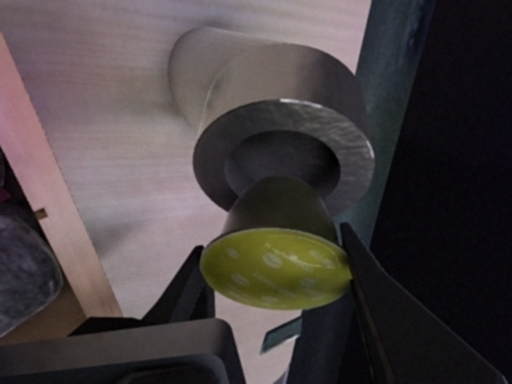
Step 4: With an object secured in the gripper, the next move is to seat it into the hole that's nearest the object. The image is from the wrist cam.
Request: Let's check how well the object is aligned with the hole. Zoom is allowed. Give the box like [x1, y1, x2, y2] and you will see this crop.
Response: [110, 50, 390, 330]
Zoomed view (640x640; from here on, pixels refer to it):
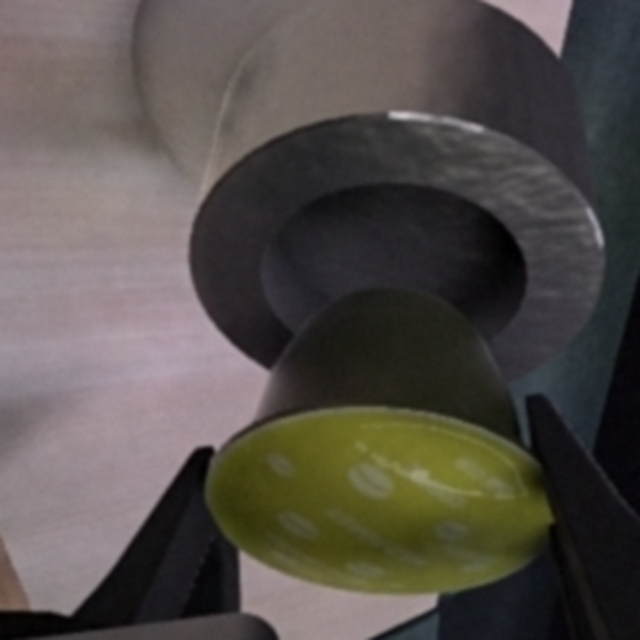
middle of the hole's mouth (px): [392, 284]
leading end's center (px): [390, 339]
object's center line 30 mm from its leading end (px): [381, 486]
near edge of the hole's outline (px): [397, 182]
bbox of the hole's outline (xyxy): [261, 183, 527, 366]
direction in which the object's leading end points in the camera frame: [0.08, -0.74, 0.66]
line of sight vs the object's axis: 49°
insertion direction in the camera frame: [0.07, -0.75, 0.65]
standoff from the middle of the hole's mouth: 5.1 mm
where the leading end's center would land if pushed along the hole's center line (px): [391, 317]
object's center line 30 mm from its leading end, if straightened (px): [383, 487]
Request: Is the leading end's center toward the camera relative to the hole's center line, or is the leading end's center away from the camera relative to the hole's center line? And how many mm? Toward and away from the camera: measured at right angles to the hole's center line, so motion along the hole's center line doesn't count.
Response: away, 8.7 mm
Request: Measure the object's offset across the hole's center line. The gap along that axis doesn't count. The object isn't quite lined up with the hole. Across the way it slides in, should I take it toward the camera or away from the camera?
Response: toward
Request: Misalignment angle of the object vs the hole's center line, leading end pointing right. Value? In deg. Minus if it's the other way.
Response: +1
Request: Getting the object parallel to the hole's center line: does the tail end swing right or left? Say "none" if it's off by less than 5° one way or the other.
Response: none
